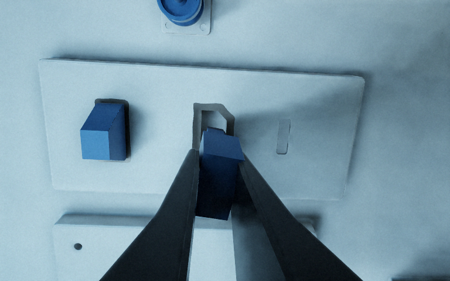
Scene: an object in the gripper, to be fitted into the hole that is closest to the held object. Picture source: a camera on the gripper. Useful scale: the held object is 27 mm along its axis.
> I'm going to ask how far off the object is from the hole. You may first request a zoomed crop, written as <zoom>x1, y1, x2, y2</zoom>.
<zoom>140, 80, 270, 210</zoom>
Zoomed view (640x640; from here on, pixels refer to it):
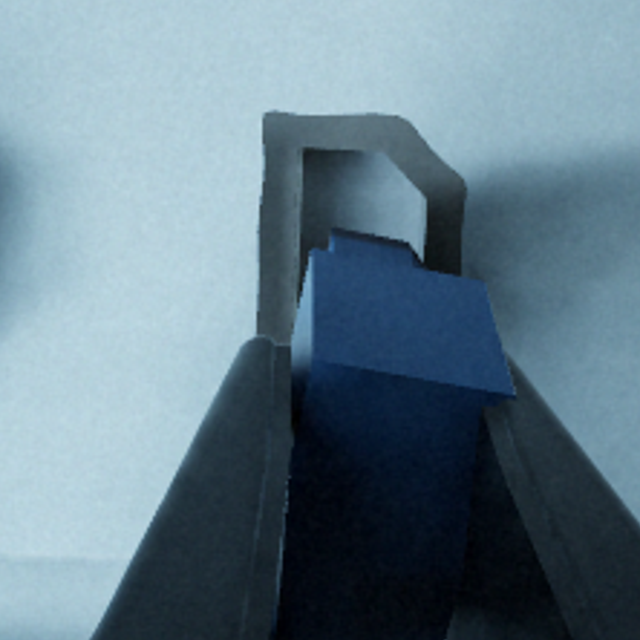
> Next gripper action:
Tilt the object's rear end 2 degrees to the left and 7 degrees toward the viewer, pivoting on its leading end. Shift the object 4.2 mm toward the viewer. Then push it straight in.
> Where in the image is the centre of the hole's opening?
(358, 269)
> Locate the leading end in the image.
(359, 337)
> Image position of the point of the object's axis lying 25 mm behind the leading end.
(373, 519)
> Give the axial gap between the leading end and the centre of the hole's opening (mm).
4.0 mm
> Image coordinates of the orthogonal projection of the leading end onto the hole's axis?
(358, 283)
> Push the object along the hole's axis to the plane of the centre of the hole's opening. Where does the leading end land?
(359, 321)
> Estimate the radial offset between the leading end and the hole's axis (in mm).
4.2 mm
